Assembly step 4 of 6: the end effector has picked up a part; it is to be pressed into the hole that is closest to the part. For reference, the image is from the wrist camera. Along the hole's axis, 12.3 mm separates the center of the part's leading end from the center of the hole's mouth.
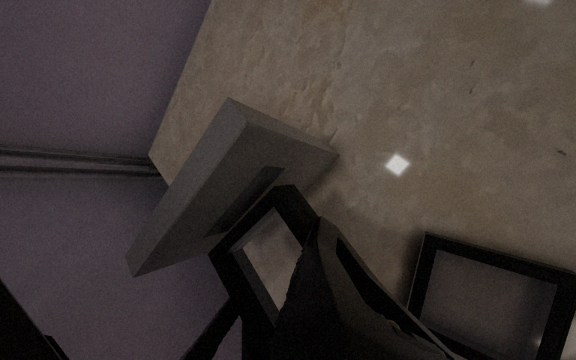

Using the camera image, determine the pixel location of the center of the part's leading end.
(249, 219)
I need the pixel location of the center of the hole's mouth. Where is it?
(243, 204)
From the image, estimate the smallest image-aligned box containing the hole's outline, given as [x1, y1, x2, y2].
[202, 165, 285, 238]
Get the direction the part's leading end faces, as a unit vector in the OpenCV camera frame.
[-0.57, -0.76, 0.31]
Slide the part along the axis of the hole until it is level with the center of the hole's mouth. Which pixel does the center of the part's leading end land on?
(239, 204)
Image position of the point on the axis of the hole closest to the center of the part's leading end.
(252, 219)
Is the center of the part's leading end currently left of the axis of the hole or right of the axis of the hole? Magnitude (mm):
left, 2.1 mm
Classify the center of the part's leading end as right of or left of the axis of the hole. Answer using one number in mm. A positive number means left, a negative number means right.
2.1
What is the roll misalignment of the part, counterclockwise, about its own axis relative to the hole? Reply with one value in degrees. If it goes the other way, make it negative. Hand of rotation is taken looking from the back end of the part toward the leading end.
0.1
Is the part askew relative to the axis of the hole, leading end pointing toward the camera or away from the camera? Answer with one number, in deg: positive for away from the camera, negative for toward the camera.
-2.5
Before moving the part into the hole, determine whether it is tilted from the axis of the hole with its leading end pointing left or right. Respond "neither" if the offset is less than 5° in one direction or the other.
neither
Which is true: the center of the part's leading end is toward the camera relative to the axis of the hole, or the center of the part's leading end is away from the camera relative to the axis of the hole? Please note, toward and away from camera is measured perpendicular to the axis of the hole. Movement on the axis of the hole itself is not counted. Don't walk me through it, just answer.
toward
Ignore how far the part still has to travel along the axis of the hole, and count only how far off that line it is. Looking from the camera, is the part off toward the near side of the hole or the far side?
Near side
